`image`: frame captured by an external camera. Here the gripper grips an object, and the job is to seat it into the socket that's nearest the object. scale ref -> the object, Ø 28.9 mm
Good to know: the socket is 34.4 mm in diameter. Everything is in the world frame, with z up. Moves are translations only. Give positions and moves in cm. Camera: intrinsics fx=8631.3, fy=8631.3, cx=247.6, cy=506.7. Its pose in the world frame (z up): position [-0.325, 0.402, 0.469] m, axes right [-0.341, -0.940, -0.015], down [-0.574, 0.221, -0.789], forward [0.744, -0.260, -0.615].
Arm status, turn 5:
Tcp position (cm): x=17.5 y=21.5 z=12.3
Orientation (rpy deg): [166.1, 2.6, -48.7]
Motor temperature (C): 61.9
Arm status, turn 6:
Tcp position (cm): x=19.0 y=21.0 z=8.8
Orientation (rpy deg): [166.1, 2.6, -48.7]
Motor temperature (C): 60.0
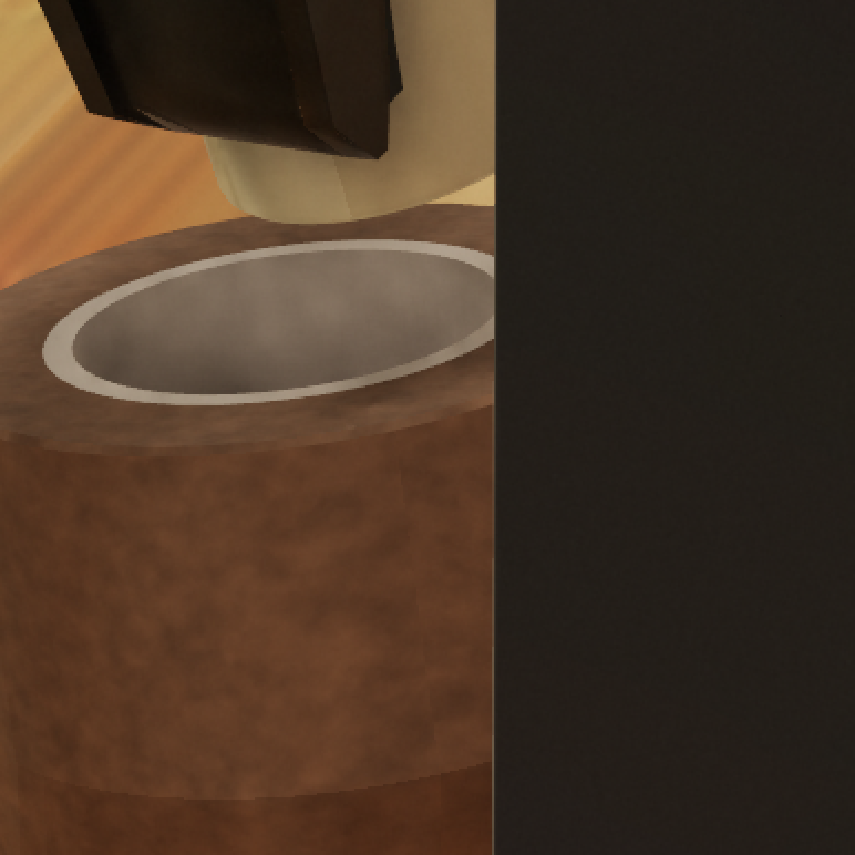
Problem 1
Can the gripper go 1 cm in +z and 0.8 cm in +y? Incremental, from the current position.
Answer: x=0.0 y=0.8 z=1.0
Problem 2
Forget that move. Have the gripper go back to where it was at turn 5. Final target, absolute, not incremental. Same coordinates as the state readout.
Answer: x=17.5 y=21.5 z=12.3
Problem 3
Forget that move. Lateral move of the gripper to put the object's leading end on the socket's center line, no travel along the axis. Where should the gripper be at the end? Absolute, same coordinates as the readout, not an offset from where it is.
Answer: x=20.0 y=21.8 z=8.5
